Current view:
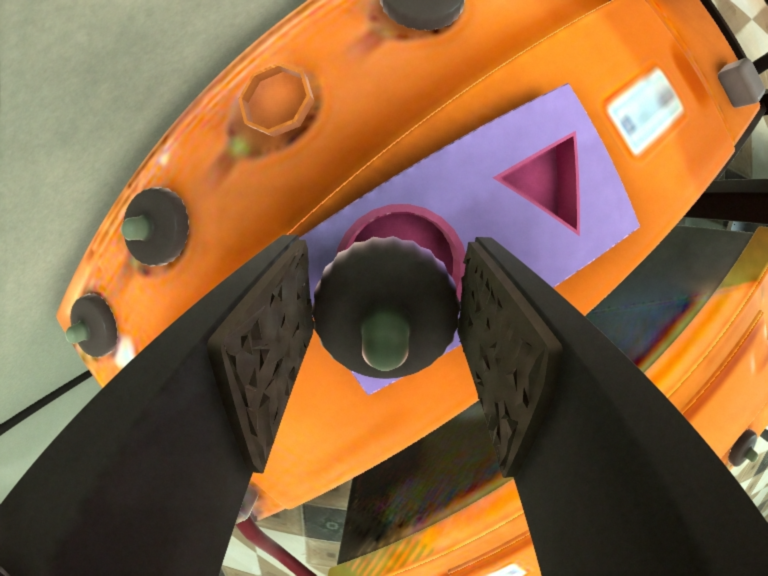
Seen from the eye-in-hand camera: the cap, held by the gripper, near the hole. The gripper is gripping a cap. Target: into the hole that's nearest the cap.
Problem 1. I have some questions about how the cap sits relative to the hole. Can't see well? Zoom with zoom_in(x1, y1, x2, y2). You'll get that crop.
zoom_in(250, 120, 550, 420)
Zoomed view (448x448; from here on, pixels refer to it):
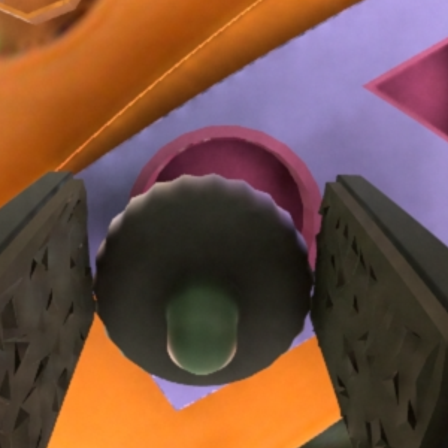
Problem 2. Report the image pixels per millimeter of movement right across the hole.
4.7
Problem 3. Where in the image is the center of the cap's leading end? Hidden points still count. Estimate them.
[203, 274]
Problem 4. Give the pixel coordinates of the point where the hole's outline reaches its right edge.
[314, 227]
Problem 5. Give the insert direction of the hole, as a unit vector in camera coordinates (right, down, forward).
[0.04, -0.20, 0.98]
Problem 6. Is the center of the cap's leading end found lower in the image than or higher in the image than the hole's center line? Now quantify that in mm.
5 mm lower
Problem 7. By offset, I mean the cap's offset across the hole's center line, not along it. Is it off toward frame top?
No
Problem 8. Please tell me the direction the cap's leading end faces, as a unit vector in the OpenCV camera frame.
[0.02, -0.39, 0.92]
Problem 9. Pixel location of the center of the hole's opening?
[225, 226]
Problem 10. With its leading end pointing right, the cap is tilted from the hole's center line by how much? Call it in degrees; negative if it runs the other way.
-1
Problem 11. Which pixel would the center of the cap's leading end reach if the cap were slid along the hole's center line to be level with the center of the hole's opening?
[207, 248]
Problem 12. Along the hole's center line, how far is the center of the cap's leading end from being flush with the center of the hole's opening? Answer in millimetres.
Unclear when looking along the axis: about 16 to 27 mm. A side view would help.
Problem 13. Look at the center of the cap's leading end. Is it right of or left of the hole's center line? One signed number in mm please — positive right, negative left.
-4
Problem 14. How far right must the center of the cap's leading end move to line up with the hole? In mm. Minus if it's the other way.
4
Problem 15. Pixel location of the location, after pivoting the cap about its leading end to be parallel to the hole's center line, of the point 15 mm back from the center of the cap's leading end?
[199, 300]
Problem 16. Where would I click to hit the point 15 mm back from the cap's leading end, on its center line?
[202, 318]
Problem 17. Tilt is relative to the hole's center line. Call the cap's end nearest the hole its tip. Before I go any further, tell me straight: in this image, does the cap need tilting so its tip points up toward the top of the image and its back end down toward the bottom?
No
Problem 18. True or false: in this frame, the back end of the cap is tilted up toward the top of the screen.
False
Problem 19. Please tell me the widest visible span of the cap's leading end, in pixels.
208
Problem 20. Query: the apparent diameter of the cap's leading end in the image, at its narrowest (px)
188
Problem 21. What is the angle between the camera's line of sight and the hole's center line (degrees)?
9
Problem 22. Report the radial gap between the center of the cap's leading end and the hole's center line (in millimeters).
6
